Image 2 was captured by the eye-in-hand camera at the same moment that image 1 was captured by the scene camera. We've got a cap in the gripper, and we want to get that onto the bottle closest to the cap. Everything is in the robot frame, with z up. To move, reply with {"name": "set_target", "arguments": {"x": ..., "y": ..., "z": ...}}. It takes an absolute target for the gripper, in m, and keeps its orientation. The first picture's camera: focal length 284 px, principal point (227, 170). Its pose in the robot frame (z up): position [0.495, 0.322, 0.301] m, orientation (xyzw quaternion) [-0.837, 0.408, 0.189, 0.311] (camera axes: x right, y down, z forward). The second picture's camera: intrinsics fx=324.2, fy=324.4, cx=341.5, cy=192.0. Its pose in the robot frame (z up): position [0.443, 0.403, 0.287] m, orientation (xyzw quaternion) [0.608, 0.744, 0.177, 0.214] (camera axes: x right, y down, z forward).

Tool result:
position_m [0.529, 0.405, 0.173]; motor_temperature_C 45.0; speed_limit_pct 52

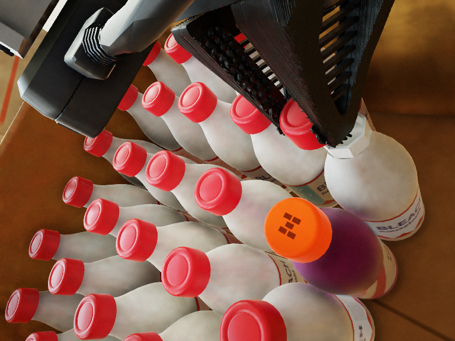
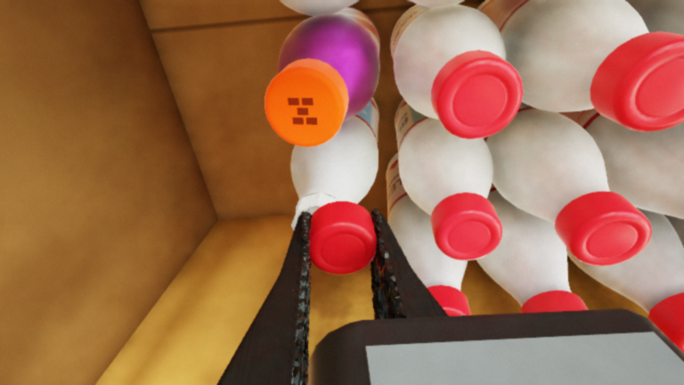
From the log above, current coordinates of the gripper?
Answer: [0.529, 0.405, 0.173]

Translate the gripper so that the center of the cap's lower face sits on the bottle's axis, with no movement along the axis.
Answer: {"name": "set_target", "arguments": {"x": 0.533, "y": 0.395, "z": 0.173}}

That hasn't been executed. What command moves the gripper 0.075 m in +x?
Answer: {"name": "set_target", "arguments": {"x": 0.604, "y": 0.405, "z": 0.173}}
